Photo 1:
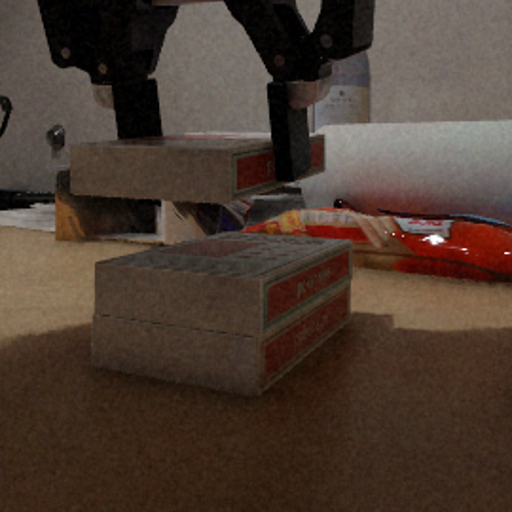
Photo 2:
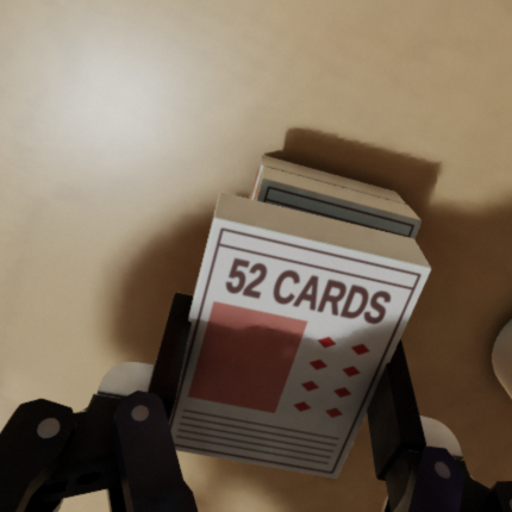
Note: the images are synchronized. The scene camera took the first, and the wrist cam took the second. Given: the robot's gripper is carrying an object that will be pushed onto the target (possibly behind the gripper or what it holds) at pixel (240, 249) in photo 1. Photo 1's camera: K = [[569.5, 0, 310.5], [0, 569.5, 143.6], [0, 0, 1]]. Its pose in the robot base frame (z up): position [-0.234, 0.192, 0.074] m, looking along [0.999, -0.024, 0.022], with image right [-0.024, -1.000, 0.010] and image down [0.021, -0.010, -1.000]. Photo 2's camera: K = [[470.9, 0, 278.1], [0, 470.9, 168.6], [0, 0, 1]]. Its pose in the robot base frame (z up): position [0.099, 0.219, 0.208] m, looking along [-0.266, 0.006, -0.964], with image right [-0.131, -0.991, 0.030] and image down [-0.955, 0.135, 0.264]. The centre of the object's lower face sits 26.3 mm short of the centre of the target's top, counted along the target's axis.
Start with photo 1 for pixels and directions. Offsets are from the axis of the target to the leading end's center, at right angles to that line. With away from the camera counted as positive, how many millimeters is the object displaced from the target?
8 mm
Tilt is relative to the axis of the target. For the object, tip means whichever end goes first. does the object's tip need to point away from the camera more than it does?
no
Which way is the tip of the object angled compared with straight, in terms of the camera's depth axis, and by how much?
Away from the camera, 5°
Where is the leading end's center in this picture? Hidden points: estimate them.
(214, 182)
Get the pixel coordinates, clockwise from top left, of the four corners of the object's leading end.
(70, 194), (204, 167), (326, 172), (229, 204)
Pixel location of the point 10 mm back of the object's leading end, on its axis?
(213, 157)
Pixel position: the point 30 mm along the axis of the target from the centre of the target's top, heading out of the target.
(241, 173)
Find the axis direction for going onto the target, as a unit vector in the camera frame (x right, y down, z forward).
[-0.01, 1.00, -0.02]
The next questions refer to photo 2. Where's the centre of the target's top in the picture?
(310, 300)
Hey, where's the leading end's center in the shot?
(281, 326)
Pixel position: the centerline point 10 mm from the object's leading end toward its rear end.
(282, 347)
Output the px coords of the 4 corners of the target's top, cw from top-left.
(262, 176), (424, 220), (350, 406), (204, 374)
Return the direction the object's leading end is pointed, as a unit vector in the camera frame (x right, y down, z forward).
[-0.02, -0.35, 0.94]
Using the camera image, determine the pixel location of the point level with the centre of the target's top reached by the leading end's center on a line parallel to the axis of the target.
(279, 288)
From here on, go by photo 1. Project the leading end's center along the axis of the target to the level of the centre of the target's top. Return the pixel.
(213, 246)
